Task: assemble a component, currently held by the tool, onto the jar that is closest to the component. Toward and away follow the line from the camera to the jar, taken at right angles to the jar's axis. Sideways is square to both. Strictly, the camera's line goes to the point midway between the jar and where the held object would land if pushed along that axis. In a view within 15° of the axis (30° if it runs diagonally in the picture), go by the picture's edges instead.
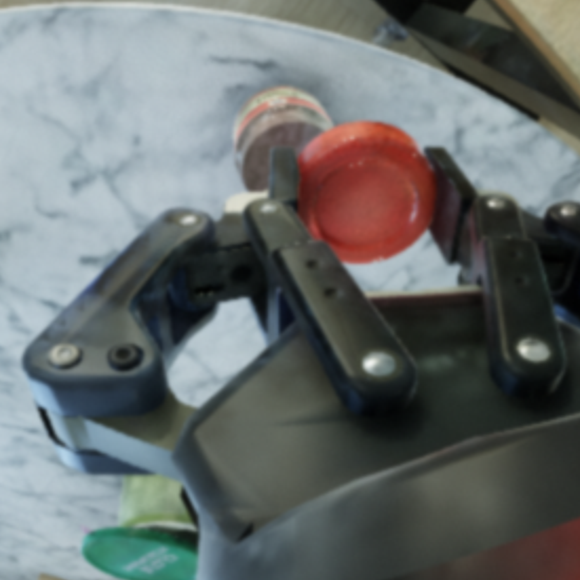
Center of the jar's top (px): [292, 170]
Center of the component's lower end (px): [360, 185]
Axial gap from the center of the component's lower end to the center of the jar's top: 44.7 mm
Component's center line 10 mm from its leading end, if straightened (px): [369, 199]
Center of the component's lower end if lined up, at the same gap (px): [310, 225]
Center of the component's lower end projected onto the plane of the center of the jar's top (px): [332, 136]
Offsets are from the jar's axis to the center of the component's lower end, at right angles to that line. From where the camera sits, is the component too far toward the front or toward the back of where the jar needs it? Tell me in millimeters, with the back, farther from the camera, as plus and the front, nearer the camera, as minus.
-6.0 mm
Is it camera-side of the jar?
Yes.
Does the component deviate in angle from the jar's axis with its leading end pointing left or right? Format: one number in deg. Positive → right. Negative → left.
8
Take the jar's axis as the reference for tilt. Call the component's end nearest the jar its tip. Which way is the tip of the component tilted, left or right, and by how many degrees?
Right, 8 degrees
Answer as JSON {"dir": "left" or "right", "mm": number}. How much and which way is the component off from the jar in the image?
{"dir": "right", "mm": 19.5}
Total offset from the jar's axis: 20.4 mm
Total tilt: 9 degrees
